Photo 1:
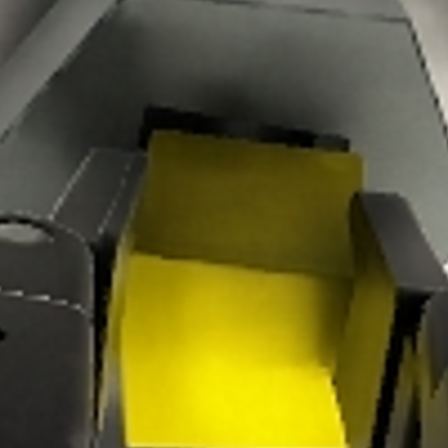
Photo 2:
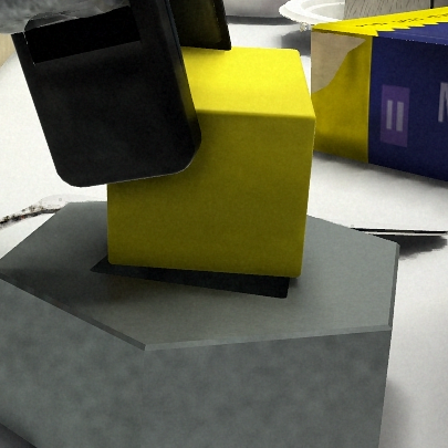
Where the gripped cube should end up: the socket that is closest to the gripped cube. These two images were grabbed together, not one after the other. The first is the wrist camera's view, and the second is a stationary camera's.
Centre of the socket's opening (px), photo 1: (231, 216)
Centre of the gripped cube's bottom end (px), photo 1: (256, 232)
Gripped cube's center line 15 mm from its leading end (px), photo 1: (246, 297)
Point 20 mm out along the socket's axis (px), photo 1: (249, 302)
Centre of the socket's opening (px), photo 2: (204, 254)
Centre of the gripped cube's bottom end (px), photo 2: (208, 228)
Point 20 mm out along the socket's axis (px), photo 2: (210, 141)
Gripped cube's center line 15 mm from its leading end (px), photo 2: (212, 151)
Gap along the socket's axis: 3.7 mm
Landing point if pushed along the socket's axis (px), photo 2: (207, 248)
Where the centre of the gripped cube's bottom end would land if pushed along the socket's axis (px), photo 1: (252, 217)

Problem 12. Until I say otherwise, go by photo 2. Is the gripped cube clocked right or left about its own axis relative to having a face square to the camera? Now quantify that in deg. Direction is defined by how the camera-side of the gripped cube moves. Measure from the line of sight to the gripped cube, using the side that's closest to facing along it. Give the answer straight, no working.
3 degrees left

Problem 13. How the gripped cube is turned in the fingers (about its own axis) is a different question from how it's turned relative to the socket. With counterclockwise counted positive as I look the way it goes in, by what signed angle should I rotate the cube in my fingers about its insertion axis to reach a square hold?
-8°

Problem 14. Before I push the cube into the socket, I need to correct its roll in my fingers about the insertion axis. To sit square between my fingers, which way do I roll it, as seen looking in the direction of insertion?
Clockwise

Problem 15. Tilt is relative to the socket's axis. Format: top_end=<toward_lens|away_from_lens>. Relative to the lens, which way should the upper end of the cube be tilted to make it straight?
top_end=away_from_lens

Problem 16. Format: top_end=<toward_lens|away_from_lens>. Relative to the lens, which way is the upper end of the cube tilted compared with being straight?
top_end=toward_lens

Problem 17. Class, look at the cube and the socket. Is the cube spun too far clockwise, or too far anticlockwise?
anticlockwise

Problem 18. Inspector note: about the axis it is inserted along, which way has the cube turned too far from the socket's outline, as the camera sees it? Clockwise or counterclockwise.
counterclockwise

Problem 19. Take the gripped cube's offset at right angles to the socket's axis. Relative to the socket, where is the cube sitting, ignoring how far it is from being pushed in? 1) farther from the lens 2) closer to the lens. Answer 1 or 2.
1

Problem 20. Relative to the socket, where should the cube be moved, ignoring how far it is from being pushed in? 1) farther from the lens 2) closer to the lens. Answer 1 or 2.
2

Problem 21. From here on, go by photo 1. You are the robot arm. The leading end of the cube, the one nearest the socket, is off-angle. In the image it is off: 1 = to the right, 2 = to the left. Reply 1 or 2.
1

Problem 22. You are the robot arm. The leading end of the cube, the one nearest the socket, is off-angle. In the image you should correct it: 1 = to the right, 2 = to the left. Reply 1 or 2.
2

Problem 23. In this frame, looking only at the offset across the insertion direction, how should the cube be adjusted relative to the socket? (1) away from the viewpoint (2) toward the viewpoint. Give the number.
2

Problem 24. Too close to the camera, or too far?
Too far.
